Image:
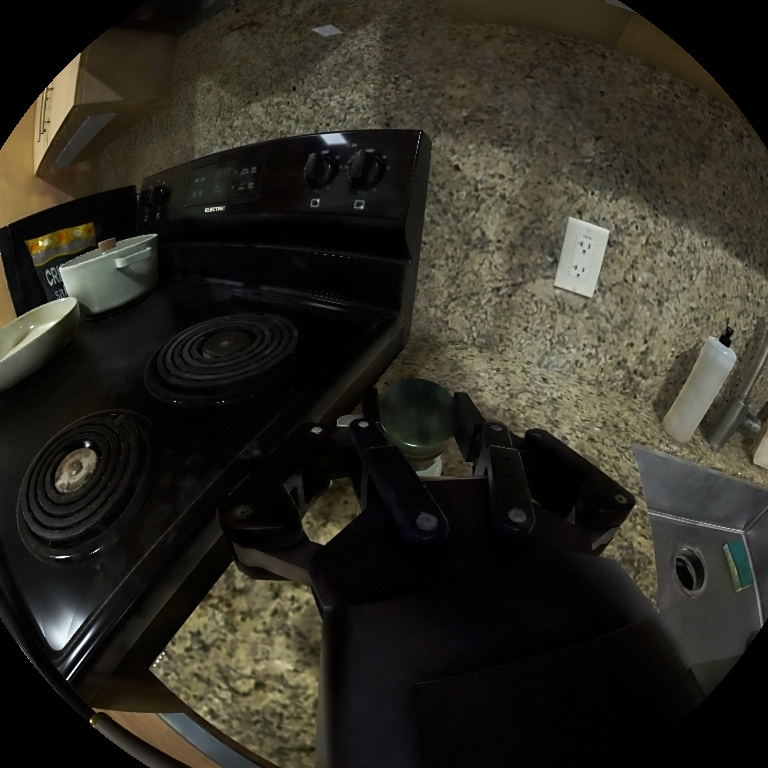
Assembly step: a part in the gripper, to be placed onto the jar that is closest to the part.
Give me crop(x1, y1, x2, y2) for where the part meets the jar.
crop(360, 380, 490, 510)
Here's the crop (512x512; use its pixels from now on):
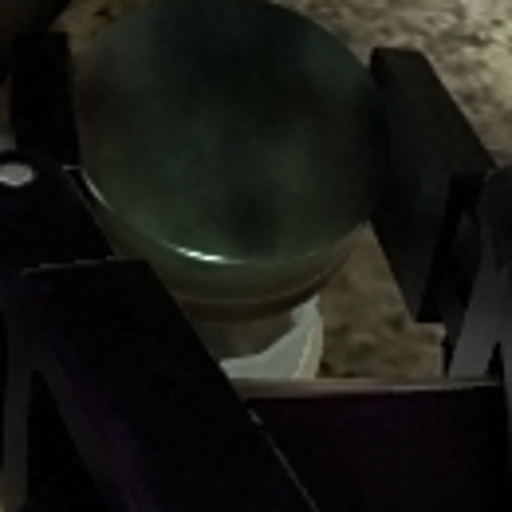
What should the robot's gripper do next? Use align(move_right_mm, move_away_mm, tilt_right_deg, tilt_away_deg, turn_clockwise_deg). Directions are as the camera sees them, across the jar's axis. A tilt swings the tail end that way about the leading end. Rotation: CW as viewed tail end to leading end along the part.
align(-0.1, -0.2, -4, 14, 0)
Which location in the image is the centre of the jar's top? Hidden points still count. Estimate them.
[193, 269]
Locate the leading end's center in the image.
[211, 182]
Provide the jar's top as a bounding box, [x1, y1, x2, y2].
[65, 181, 321, 369]
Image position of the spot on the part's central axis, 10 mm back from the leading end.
[223, 141]
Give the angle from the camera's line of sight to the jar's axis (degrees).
43
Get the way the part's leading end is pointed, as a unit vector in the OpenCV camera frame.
[-0.09, 0.65, 0.76]
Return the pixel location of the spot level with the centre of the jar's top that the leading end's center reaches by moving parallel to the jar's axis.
[194, 268]
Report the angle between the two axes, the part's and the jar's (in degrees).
14
